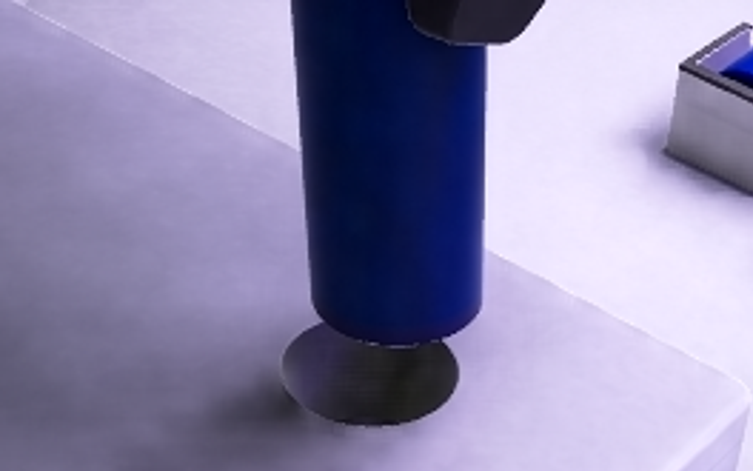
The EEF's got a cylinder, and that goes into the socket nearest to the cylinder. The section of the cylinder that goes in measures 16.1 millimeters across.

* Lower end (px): (397, 299)
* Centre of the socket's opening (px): (370, 368)
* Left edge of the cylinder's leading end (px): (311, 297)
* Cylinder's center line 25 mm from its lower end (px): (391, 54)
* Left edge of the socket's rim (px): (281, 364)
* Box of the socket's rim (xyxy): [281, 315, 457, 425]

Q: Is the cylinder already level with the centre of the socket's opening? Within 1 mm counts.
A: No
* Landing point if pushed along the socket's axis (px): (396, 364)
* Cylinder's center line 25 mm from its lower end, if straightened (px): (404, 60)
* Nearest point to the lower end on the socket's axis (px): (371, 302)

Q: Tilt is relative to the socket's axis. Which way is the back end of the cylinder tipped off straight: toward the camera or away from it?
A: The back end is tipped away from the camera.

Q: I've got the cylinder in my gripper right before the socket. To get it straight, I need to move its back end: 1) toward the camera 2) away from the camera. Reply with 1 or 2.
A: 1

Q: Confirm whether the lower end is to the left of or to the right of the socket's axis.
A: Right

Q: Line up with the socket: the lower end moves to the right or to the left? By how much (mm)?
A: Left, 2 mm

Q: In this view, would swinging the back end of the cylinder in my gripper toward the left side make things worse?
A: Yes

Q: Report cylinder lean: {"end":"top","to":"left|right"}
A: {"end":"top","to":"left"}
